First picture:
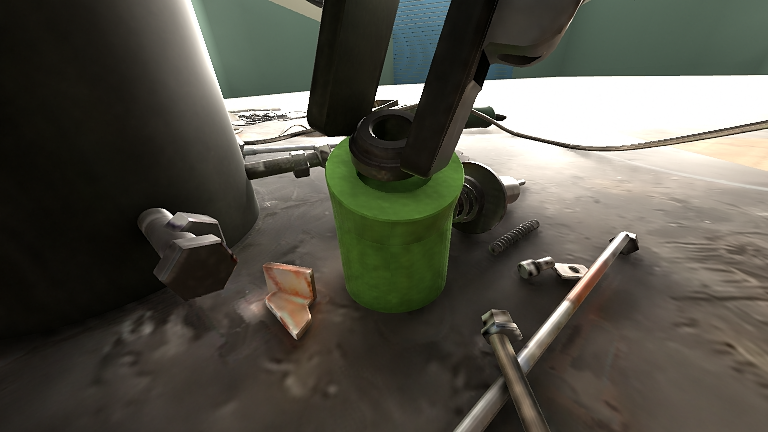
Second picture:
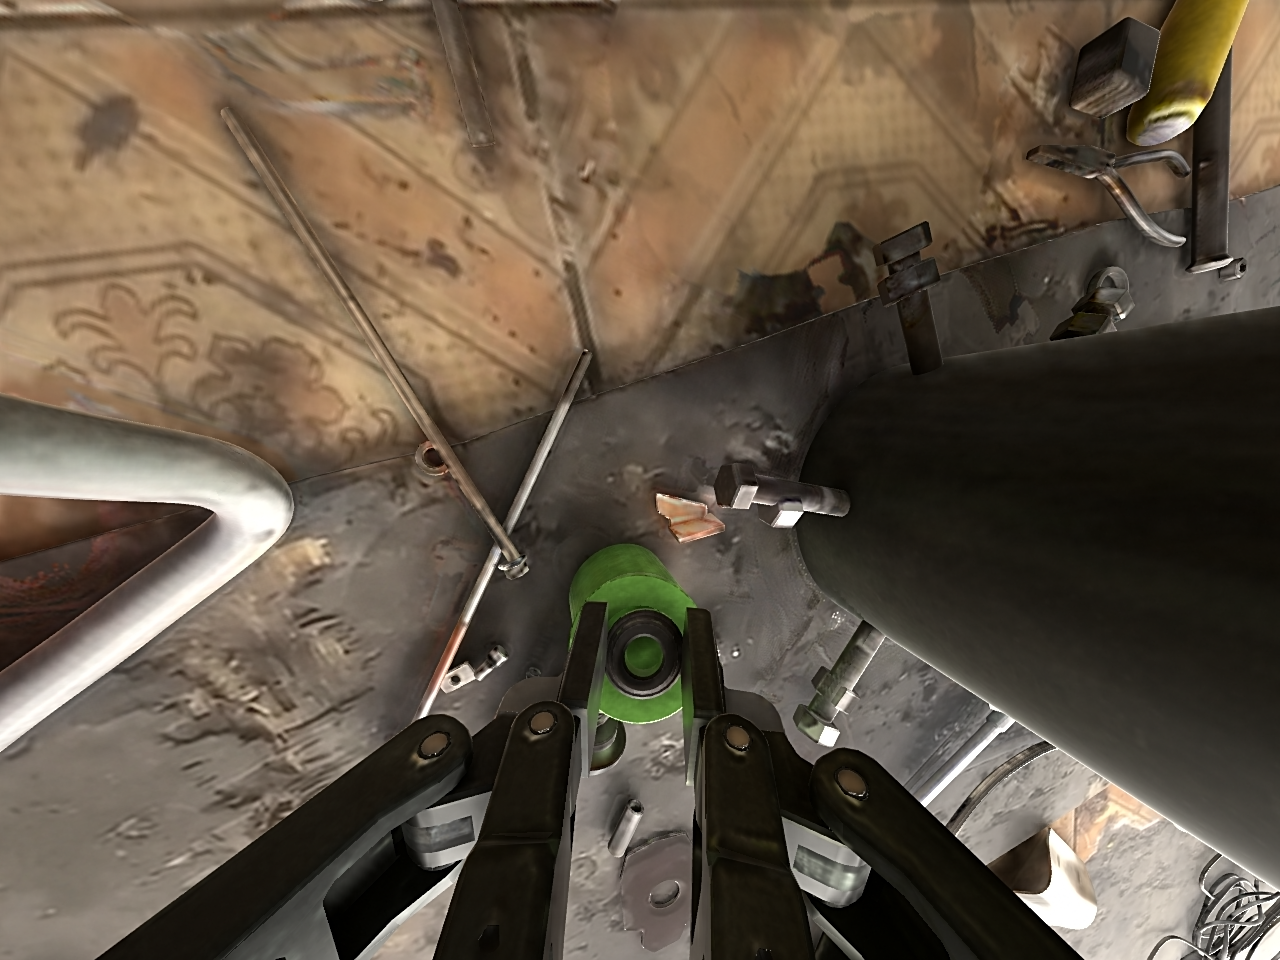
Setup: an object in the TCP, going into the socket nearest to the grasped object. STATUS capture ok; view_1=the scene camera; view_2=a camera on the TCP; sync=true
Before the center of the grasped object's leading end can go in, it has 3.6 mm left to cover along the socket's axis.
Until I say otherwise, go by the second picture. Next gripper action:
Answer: Tilt the object's rear end 3 deg down in the image, pivoting on its leading end. Shift the object 1.7 mm left. Then push it straight in.
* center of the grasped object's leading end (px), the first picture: (390, 154)
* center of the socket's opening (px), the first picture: (394, 164)
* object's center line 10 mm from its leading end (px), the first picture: (391, 127)
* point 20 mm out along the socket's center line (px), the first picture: (399, 106)
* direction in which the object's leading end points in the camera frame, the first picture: [0.01, 0.56, 0.83]
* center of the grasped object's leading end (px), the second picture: (643, 649)
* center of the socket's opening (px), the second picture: (638, 647)
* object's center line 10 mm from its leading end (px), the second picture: (643, 656)
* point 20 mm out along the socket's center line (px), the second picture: (637, 664)
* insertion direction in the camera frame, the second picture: [0.02, 0.17, 0.98]
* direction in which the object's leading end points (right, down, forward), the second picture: [0.02, 0.23, 0.97]
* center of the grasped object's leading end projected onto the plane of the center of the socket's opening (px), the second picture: (644, 647)
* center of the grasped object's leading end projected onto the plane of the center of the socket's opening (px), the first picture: (390, 162)
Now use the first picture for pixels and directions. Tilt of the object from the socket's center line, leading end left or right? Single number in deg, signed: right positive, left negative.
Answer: 1
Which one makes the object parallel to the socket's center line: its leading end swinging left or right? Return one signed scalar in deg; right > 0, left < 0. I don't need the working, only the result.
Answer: -1
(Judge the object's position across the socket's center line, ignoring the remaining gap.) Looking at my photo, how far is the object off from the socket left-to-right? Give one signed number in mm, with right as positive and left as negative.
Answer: -1.6 mm
